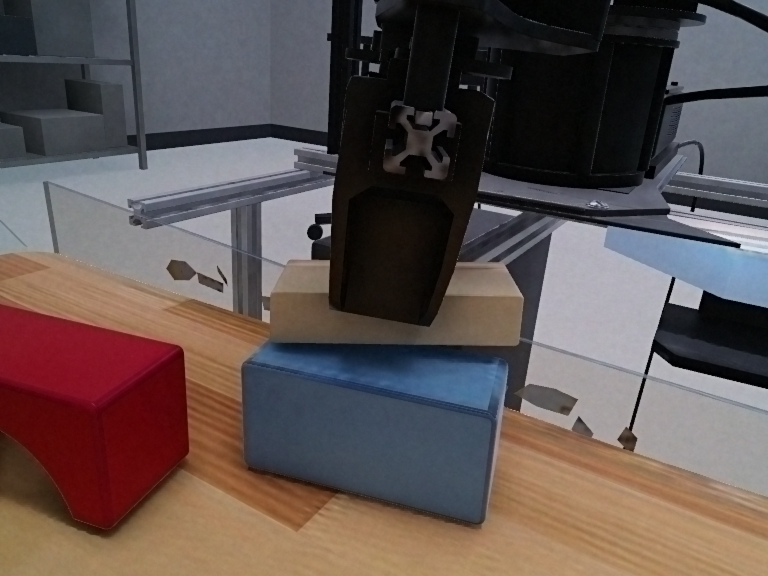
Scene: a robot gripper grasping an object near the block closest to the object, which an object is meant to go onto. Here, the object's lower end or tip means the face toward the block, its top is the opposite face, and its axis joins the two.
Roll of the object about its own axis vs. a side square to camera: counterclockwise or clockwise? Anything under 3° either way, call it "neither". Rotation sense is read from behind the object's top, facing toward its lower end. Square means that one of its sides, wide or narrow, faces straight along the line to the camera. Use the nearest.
neither

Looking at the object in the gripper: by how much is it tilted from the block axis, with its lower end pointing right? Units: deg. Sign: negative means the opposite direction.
3

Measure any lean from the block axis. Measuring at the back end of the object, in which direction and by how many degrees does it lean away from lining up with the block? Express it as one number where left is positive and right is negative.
+3°

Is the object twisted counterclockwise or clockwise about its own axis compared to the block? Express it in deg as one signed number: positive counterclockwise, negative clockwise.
16

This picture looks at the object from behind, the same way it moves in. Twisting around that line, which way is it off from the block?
Counterclockwise.

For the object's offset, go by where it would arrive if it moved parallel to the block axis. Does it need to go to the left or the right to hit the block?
left

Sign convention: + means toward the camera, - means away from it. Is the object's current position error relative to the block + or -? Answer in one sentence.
The error is -.

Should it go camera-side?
Yes.

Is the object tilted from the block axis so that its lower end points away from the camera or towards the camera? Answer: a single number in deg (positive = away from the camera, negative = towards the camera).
-1

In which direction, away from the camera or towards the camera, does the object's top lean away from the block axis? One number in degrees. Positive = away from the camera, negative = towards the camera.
1

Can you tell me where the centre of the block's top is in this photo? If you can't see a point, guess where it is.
(379, 359)

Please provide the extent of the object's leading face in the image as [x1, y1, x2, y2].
[269, 303, 519, 346]

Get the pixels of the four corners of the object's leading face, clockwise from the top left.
(286, 303), (500, 307), (519, 346), (269, 343)

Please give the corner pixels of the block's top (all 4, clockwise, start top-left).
(239, 361), (289, 316), (509, 357), (497, 416)

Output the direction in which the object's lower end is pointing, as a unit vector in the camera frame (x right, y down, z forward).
[-0.01, 0.94, 0.35]

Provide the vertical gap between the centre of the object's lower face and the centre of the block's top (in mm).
4 mm

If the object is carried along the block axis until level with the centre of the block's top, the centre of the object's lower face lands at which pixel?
(392, 335)
